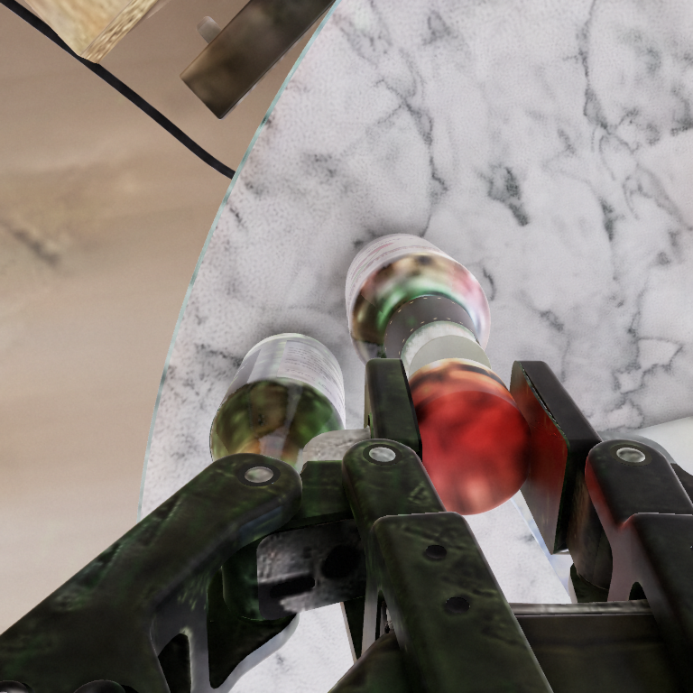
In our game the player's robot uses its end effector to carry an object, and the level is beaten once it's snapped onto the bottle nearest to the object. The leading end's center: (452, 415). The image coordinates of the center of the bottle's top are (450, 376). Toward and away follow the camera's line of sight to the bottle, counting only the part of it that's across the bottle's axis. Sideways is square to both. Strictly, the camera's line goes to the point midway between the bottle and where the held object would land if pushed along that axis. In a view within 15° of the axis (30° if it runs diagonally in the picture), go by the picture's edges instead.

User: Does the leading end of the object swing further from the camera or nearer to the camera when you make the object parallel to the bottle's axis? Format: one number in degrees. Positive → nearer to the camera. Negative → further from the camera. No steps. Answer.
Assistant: -4
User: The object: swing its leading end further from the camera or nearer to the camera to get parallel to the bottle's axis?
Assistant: further
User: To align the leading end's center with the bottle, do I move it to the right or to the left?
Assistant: right
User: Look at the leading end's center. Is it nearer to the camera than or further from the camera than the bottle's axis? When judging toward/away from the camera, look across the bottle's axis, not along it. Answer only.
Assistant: nearer
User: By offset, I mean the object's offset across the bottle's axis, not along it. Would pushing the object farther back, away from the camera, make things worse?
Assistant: No
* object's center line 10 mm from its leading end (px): (460, 433)
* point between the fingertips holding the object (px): (451, 402)
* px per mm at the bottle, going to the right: 4.0
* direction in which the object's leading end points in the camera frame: [-0.04, -0.27, 0.96]
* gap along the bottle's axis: 39.6 mm
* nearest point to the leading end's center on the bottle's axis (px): (476, 421)
